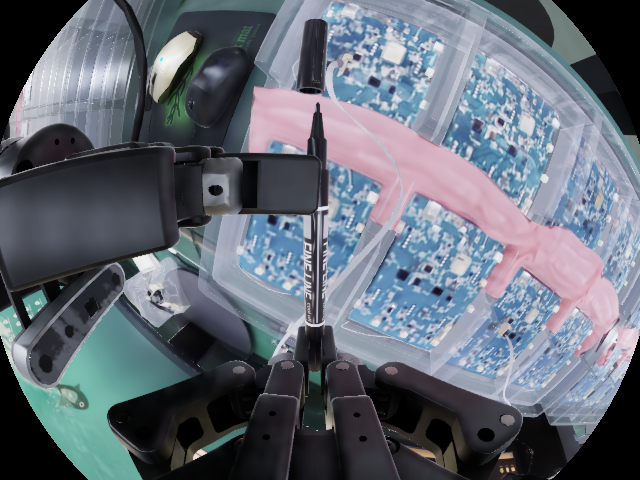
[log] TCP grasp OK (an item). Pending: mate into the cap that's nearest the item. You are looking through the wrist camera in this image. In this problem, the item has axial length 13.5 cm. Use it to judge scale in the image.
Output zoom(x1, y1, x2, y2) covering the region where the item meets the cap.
zoom(260, 70, 360, 170)
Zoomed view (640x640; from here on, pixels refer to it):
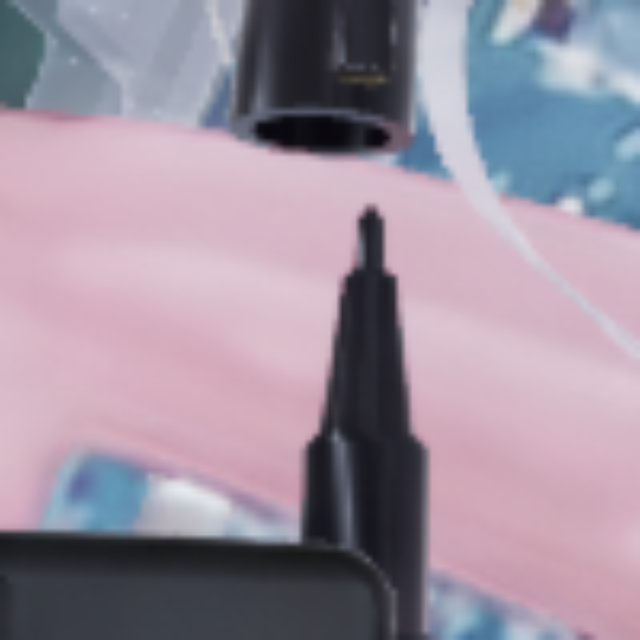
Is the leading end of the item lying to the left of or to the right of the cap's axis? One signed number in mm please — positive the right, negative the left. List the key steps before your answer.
Leading end at (370, 206), cap at (321, 133)
Gap along the axis ≈ 4.5 mm
Pushed straight in, it lands at (376, 137)
Its miss has a component of 55.0 px to the right
Scale that way ≈ 17.08 px/mm
Offset = 55.0 / 17.08 = 3.2 mm
Answer: 3.2
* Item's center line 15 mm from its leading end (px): (366, 448)
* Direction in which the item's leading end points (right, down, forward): [0.02, -0.94, -0.34]
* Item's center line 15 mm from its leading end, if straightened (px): (352, 448)
